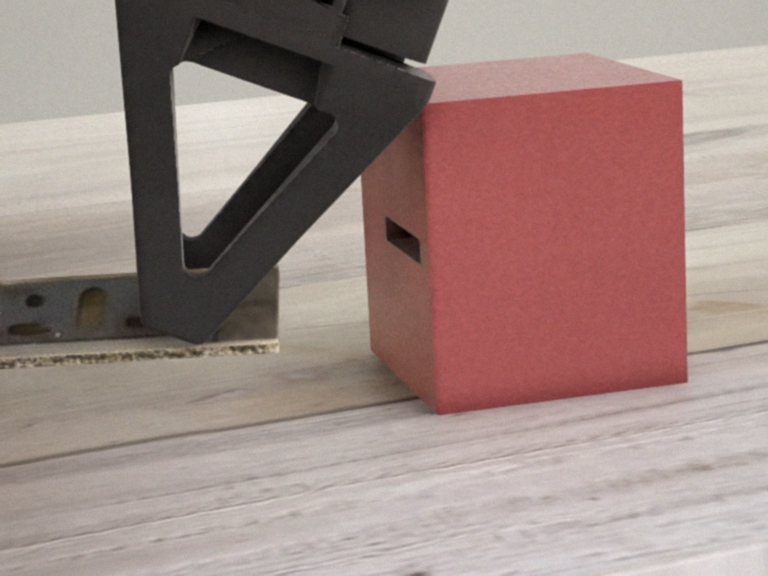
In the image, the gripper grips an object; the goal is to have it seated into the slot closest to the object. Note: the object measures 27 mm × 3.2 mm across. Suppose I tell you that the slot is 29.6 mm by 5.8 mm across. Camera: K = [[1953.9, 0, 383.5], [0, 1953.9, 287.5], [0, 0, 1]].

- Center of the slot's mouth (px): [402, 239]
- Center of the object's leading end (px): [278, 307]
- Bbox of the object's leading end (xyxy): [278, 263, 279, 353]
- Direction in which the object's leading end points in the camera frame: [1.00, -0.06, 0.00]
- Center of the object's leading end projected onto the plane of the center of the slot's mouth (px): [411, 291]
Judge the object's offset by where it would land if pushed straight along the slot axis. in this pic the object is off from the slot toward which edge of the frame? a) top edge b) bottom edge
b
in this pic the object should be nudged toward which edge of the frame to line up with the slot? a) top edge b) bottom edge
a
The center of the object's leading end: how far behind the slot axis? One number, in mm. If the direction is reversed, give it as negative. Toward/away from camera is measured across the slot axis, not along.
-3.2
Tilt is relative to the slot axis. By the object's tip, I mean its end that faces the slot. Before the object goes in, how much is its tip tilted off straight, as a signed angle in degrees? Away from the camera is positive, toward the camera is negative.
-14.0°
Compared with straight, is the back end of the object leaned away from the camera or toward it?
Away from the camera
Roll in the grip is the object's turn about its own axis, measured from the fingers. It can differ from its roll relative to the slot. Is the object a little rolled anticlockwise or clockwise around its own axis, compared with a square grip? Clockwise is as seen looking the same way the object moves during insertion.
Clockwise
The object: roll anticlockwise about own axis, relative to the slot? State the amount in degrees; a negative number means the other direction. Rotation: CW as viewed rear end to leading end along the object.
-27.7
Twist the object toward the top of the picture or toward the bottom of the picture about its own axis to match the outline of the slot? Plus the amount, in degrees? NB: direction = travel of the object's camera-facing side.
Up, 27.7 deg
